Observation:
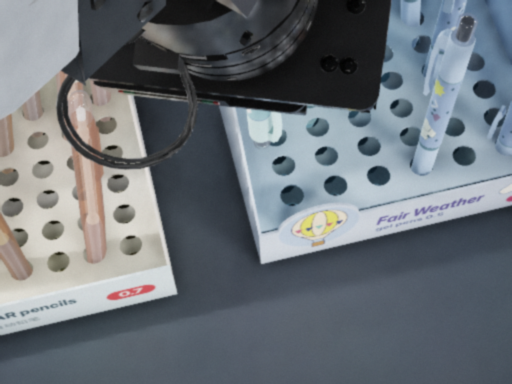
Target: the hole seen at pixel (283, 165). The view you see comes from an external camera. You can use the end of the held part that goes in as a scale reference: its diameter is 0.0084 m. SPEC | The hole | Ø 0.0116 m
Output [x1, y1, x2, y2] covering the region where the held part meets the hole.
[230, 90, 340, 200]
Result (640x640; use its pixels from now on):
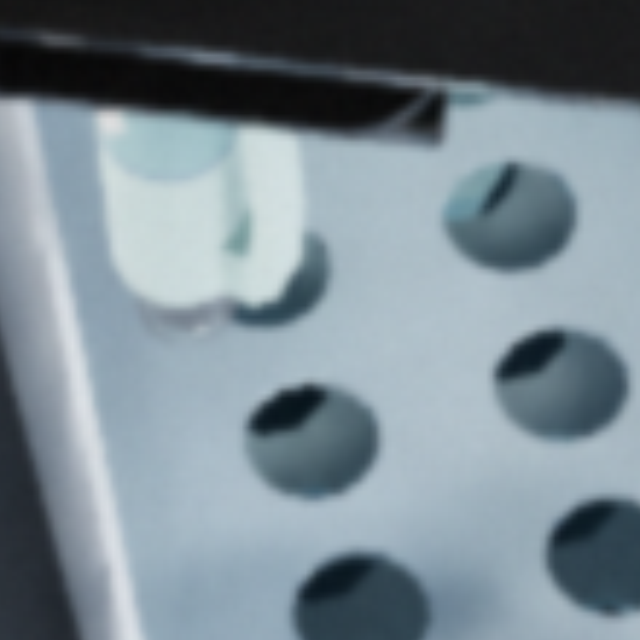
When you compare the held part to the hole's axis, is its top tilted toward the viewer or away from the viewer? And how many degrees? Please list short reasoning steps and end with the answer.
Leading end at (187, 306)
30 mm back along its center line: (171, 153)
If it were straight, that would be at (171, 122)
The difference has a component of 29.6 px toward the viewer
At about 11.04 px/mm, that's 29.6 / 11.04 = 2.7 mm
Its top leans asin(2.7 / 30) = 5° that way, so its leading end points away from the viewer
=> toward, 5°
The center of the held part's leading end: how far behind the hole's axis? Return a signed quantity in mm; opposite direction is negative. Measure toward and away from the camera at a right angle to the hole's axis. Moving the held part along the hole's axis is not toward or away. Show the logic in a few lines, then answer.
Leading end at (187, 306), hole at (311, 438)
Gap along the axis ≈ 21.9 mm
Pushed straight in, it lands at (198, 429)
Its miss has a component of 17.6 px away from the viewer
Scale that way ≈ 10.35 px/mm
Offset = 17.6 / 10.35 = 1.7 mm
=> 1.7
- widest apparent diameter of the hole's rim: 137 px
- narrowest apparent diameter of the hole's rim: 120 px
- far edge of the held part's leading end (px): (184, 260)
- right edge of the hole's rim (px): (380, 433)
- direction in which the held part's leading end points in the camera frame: [0.05, 0.36, 0.93]
